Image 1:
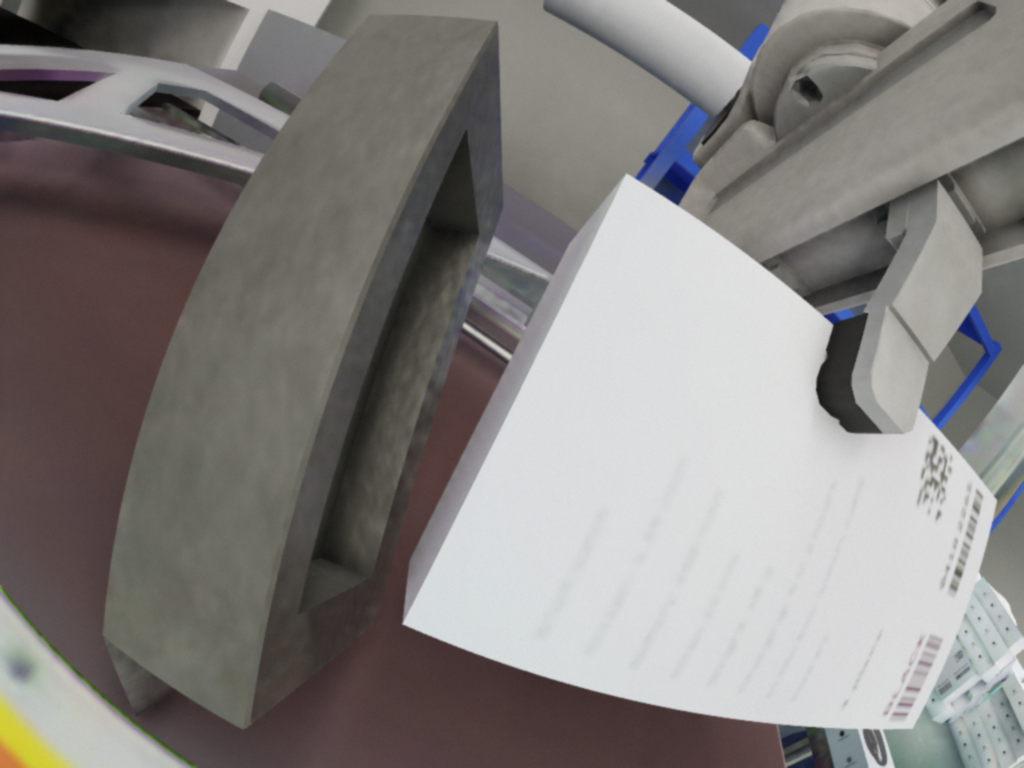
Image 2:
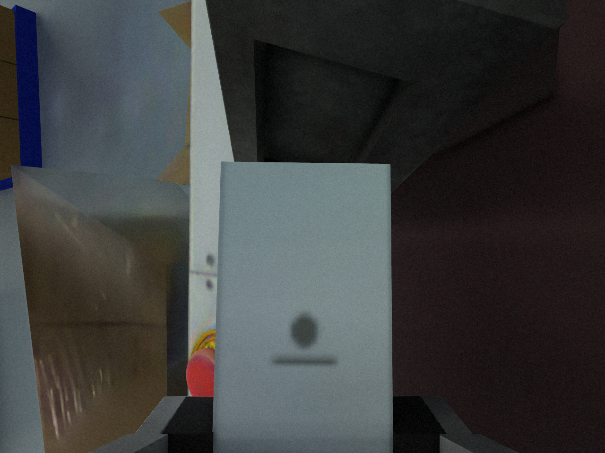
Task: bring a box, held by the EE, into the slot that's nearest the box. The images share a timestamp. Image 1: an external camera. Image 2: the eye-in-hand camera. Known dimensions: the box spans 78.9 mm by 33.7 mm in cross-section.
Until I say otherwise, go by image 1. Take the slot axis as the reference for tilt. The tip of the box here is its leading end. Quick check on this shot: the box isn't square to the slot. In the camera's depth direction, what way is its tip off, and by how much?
Toward the camera, 11°
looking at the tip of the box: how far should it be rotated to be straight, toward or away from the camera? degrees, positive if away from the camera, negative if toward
+11°
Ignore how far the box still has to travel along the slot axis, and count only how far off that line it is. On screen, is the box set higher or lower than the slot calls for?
higher
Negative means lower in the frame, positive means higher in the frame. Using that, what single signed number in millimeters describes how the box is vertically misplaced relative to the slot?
+1.7 mm
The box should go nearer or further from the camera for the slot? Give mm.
Nearer, 1.8 mm.
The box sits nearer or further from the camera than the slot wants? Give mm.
Further, 1.8 mm.
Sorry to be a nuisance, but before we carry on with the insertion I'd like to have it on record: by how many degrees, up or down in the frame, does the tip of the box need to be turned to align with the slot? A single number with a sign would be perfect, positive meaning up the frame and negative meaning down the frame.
-13°
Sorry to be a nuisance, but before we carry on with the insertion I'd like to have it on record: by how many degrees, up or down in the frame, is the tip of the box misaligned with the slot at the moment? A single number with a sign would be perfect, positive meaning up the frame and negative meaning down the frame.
+13°
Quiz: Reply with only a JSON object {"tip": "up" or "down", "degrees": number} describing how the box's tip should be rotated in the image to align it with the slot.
{"tip": "down", "degrees": 13}
